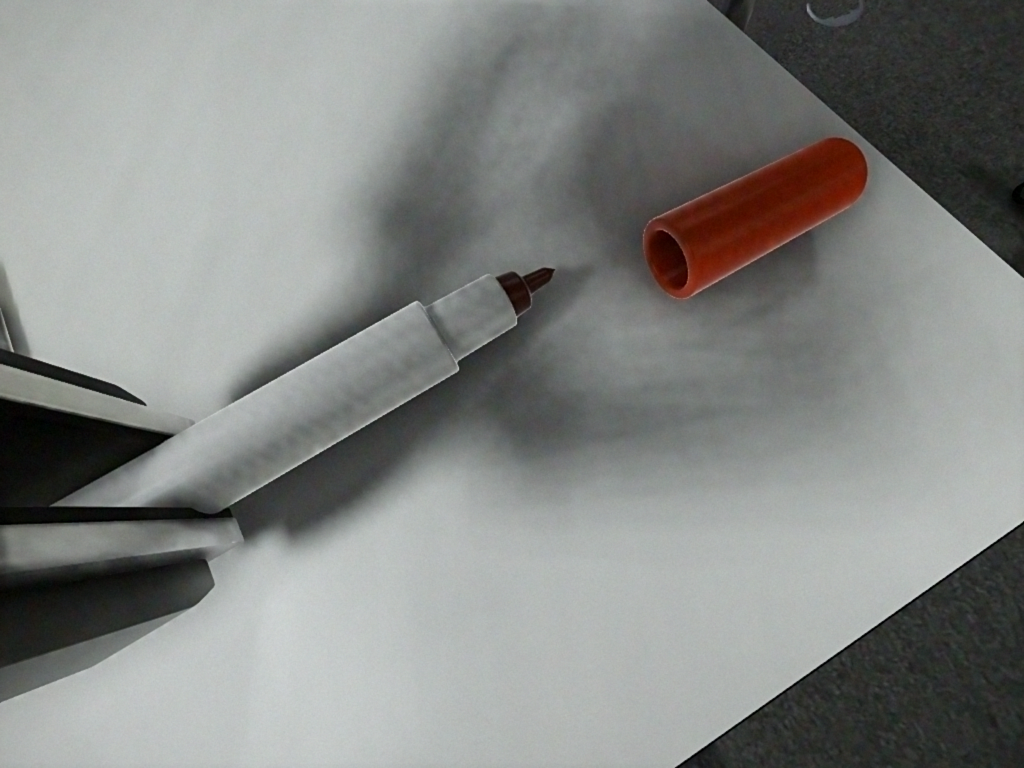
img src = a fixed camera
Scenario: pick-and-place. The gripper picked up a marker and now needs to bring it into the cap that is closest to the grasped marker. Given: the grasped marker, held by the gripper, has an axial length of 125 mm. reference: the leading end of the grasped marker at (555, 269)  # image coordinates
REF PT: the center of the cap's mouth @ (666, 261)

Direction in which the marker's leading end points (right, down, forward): [0.85, -0.51, 0.11]

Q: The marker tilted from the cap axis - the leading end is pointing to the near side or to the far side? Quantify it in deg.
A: Far side, 6.2°

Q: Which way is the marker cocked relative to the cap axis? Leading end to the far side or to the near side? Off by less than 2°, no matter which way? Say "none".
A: Far side
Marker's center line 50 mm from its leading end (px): (324, 401)

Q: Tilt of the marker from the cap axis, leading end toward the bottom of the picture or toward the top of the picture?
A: Up
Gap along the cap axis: 19.4 mm
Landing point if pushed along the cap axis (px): (643, 224)
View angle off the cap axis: 62.6°

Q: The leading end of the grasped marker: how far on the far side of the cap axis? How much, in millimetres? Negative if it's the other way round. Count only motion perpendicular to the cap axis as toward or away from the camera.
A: 2.5

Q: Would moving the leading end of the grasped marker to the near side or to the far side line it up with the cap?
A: Near side

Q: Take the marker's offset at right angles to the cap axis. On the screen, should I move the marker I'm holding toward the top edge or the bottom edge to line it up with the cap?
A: bottom
